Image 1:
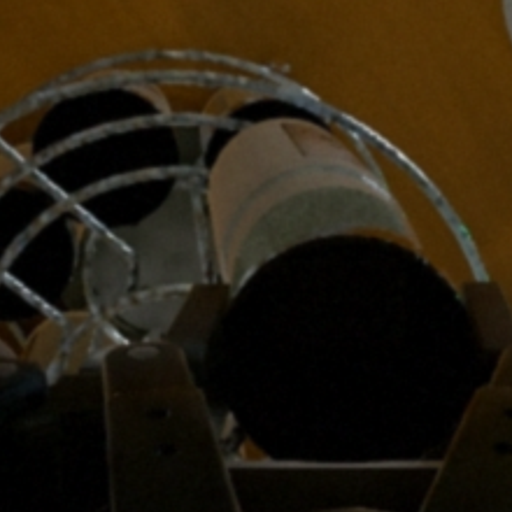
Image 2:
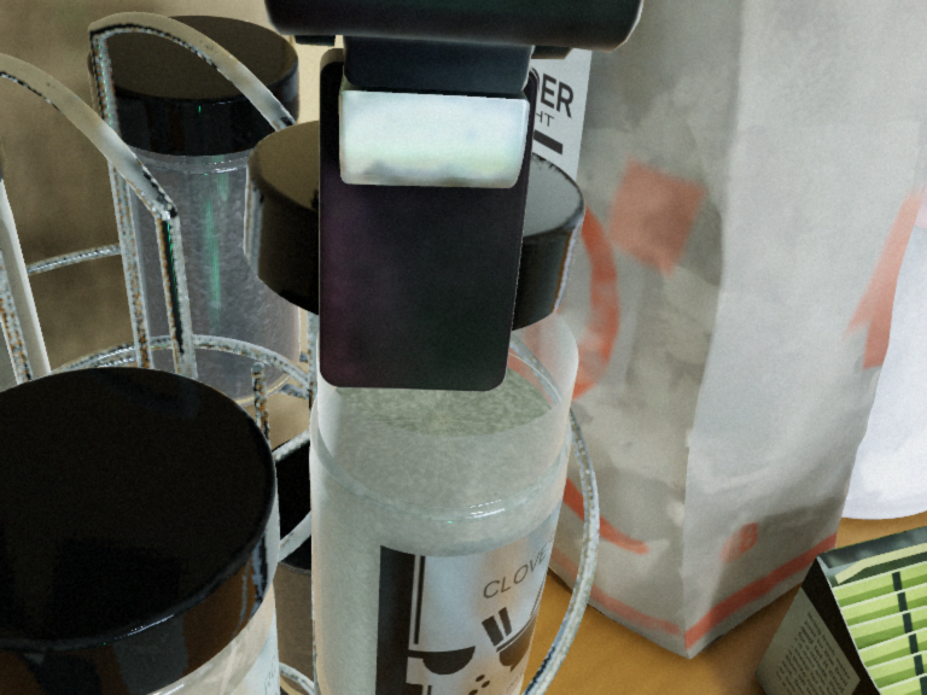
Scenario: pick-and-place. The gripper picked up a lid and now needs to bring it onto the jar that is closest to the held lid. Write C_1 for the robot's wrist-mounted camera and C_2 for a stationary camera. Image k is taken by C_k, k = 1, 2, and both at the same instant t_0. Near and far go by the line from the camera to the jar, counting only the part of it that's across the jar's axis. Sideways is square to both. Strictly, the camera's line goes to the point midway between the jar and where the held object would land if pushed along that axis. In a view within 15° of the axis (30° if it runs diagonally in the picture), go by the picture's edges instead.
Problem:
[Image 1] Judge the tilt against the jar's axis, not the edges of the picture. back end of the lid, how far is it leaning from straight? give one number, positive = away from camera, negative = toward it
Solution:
-8°
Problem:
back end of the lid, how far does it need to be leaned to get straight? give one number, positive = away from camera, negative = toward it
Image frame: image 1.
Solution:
+8°
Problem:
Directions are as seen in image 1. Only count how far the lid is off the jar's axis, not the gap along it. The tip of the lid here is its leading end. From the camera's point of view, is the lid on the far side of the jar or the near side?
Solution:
The far side
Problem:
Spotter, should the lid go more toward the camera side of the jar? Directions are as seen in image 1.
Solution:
Yes
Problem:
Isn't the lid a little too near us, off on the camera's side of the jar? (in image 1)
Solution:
No
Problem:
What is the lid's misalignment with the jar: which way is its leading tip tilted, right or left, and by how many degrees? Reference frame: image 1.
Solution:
Right, 7 degrees
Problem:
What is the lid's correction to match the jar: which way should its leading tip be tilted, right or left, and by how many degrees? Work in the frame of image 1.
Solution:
Left, 7 degrees
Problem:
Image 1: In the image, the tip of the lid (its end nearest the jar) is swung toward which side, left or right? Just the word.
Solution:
right
